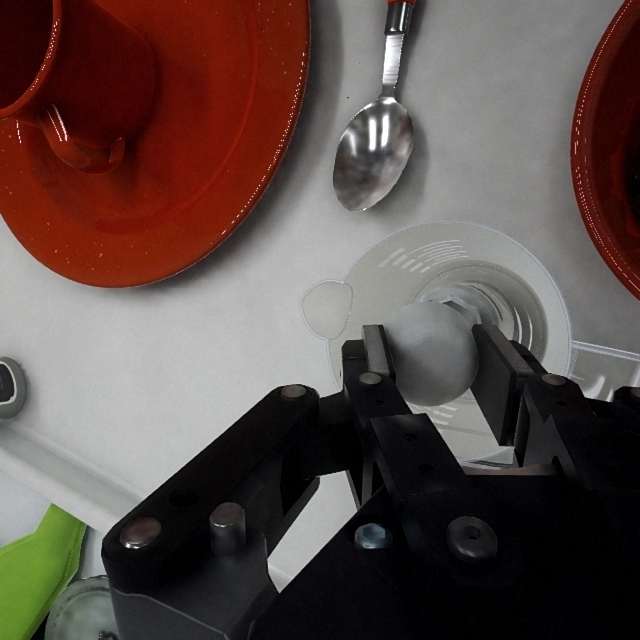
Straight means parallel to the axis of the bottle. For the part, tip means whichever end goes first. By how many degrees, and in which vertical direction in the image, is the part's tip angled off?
20° up
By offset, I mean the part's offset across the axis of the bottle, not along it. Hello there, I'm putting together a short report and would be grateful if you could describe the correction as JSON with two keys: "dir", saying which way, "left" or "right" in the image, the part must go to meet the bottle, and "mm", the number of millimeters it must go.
{"dir": "right", "mm": 2.1}
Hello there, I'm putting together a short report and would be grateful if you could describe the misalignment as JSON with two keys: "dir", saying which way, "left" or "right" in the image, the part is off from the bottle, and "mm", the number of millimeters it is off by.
{"dir": "left", "mm": 2.1}
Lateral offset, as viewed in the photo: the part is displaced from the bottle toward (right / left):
Left
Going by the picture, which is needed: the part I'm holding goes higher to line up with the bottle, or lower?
higher
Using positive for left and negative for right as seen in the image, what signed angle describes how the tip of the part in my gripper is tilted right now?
21°
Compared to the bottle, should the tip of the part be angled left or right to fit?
Right.
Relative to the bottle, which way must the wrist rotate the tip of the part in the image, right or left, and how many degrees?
Right, 21 degrees
